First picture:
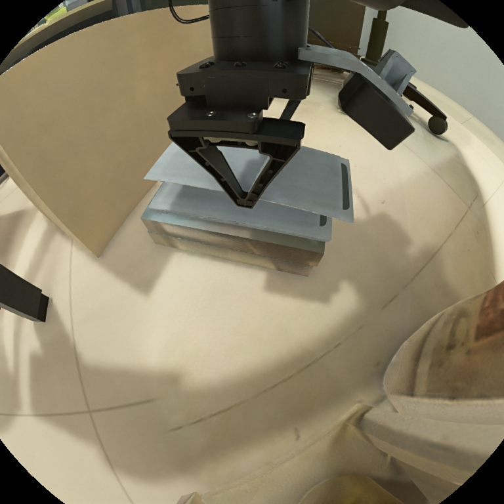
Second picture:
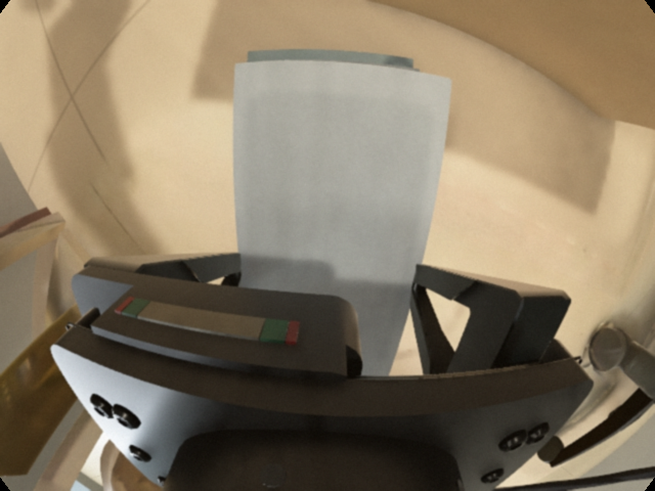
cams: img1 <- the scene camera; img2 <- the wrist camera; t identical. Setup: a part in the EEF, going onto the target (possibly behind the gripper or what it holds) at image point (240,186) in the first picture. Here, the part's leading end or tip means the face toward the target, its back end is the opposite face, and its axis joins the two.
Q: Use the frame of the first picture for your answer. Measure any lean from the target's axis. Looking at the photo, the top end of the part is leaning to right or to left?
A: right
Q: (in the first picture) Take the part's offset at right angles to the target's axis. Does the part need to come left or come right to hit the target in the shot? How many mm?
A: Left, 13.6 mm
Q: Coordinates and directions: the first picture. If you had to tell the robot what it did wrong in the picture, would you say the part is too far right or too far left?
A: I'd say it's too far right.
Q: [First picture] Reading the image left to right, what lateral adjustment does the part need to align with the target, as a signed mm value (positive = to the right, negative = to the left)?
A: -13.6 mm
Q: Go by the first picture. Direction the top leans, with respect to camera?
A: Toward the camera.
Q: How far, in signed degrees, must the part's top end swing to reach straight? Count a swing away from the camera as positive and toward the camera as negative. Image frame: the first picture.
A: +2°
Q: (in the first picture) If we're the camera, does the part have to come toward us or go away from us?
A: away from us
